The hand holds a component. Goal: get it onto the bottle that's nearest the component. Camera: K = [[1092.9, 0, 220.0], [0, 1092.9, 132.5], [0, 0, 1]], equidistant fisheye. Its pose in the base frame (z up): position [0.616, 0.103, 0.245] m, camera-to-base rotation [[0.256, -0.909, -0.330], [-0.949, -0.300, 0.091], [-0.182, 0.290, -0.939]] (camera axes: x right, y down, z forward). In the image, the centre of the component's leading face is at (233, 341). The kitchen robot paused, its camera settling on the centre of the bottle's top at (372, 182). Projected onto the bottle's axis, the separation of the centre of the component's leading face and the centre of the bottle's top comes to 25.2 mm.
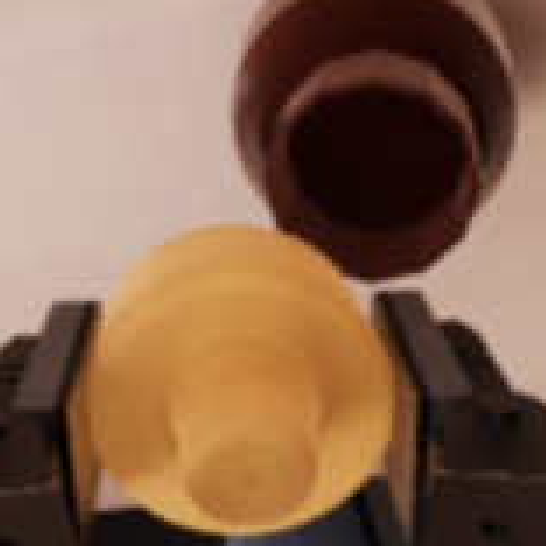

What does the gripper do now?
Swing the component's back end 11° left, pivoting on its leading end. Move the component 1.41 cm right and 2.05 cm closer to the camera. Then push it straight on.
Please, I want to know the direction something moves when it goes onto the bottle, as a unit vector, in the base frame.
[0.00, 0.00, -1.00]
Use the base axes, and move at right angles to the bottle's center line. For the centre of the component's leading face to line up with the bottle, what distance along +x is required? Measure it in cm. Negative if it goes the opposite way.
2.11
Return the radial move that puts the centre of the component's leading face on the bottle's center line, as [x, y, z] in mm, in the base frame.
[21.1, -13.2, 0.0]
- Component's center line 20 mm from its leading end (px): (235, 413)
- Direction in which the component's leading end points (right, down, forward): [-0.01, -0.30, 0.95]
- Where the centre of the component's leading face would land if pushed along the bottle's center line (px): (258, 271)
